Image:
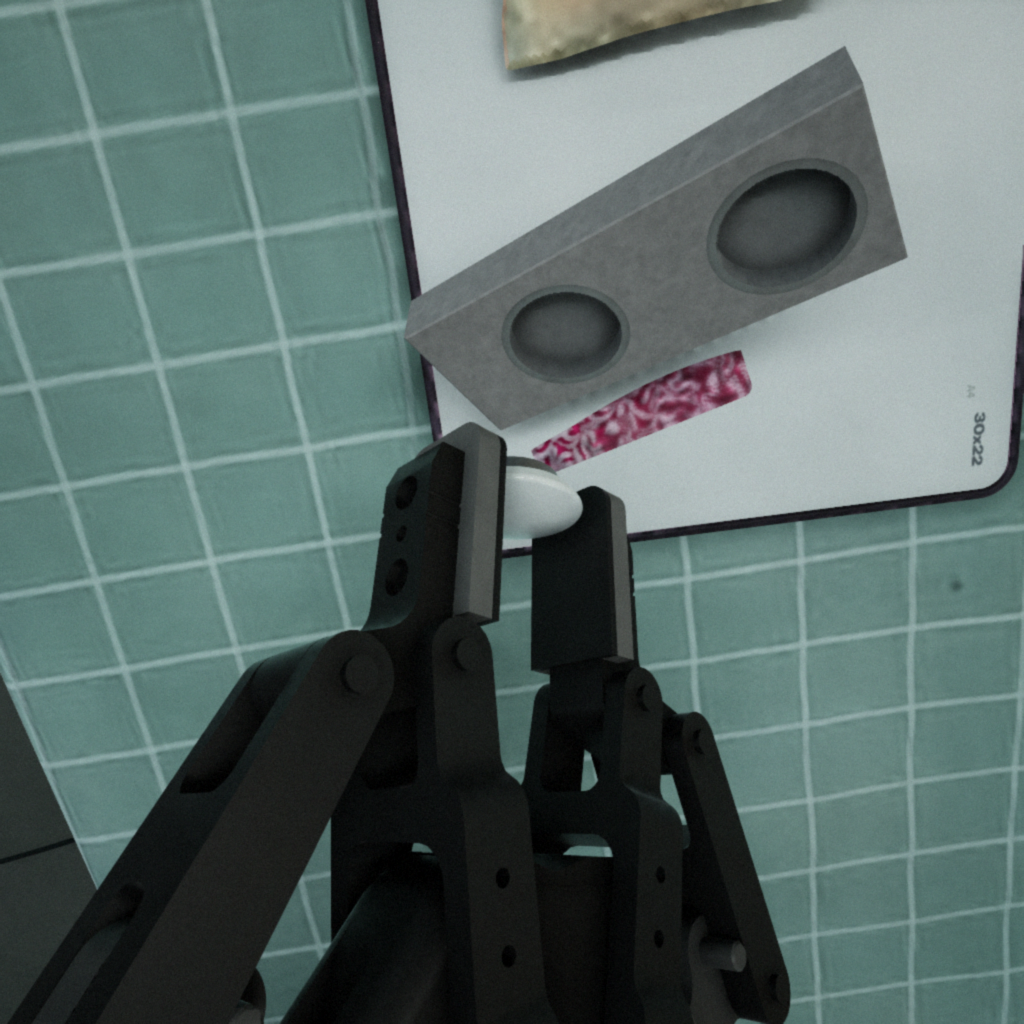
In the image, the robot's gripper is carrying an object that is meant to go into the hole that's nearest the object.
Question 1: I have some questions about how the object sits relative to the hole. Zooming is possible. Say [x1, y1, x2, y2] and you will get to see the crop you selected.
[260, 100, 820, 660]
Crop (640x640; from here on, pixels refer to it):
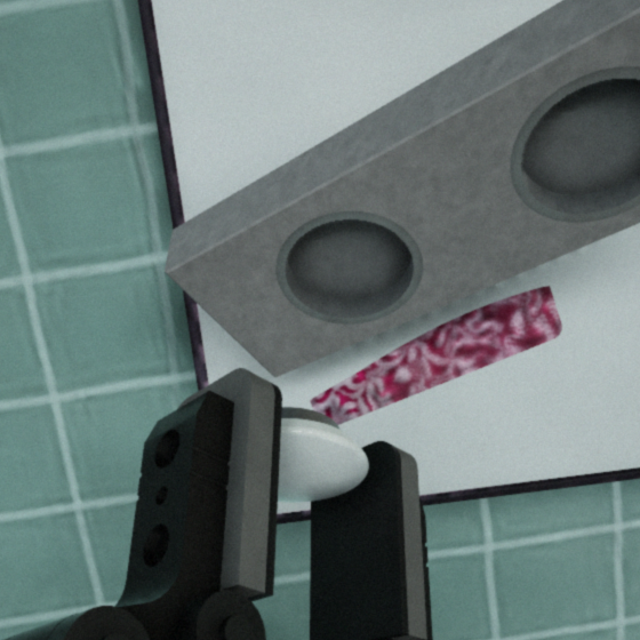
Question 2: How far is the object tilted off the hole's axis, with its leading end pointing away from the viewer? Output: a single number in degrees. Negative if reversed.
-8
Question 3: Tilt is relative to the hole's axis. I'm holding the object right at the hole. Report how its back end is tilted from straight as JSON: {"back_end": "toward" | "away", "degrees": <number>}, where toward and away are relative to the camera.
{"back_end": "away", "degrees": 8}
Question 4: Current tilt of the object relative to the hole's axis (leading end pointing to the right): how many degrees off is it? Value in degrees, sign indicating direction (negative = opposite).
-1
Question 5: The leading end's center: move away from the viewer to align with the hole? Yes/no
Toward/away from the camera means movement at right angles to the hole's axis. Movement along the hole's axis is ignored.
Yes
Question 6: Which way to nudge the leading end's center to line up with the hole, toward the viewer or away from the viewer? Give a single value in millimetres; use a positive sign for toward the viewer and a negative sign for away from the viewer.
-11
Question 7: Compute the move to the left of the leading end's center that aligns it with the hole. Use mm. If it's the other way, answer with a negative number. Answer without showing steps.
-11
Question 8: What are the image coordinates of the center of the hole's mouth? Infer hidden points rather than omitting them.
(348, 272)
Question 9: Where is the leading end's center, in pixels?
(289, 433)
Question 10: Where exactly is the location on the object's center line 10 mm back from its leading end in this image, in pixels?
(287, 481)
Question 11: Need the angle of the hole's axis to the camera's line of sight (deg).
42
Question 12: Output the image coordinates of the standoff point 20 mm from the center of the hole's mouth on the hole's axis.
(348, 333)
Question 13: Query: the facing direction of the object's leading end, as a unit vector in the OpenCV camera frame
[0.02, -0.90, 0.43]
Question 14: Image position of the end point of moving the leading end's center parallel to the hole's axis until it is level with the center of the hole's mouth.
(300, 234)
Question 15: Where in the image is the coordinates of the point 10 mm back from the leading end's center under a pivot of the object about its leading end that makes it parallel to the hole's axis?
(286, 477)
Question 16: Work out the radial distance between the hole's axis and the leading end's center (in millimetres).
16
